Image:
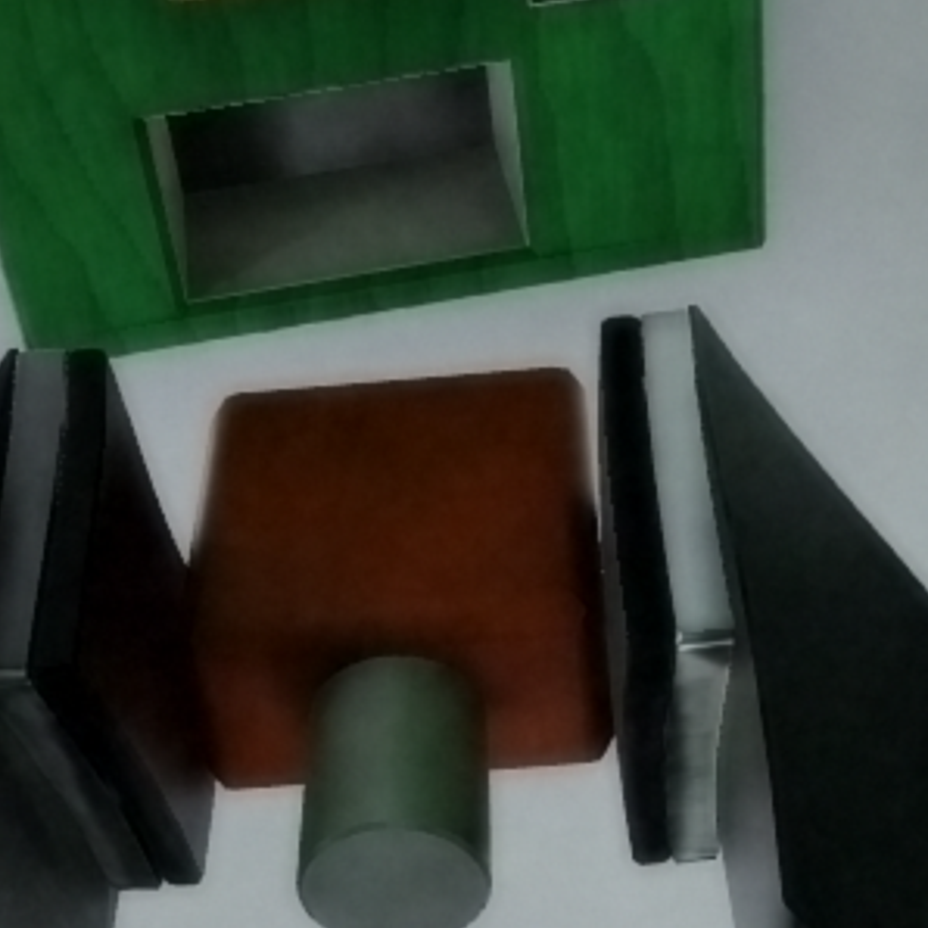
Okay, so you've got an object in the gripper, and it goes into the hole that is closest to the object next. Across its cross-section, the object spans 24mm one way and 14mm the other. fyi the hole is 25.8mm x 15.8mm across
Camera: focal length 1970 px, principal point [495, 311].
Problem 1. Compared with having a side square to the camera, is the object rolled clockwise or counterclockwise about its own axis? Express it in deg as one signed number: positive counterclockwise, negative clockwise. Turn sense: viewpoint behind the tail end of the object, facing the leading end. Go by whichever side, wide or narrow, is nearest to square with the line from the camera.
8
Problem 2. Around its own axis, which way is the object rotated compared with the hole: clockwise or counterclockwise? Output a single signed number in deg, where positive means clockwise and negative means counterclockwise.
0
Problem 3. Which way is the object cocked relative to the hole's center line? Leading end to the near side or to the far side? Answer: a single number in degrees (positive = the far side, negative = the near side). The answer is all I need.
1
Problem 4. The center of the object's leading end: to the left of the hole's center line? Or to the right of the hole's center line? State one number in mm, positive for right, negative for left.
1.0
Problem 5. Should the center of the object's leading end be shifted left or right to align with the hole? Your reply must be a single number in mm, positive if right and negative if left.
-1.0
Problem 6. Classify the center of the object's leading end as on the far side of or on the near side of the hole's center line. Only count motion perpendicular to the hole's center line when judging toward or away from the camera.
far side
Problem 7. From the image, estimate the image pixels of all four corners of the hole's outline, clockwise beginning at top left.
[139, 121], [515, 61], [534, 254], [184, 313]
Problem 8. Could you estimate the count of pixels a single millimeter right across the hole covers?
13.8
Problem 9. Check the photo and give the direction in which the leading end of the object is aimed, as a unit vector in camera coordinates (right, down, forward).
[-0.02, -0.57, 0.82]
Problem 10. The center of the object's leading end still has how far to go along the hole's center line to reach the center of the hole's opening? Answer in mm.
21.1 mm
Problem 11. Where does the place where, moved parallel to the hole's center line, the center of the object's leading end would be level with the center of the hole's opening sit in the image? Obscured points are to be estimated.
[373, 269]
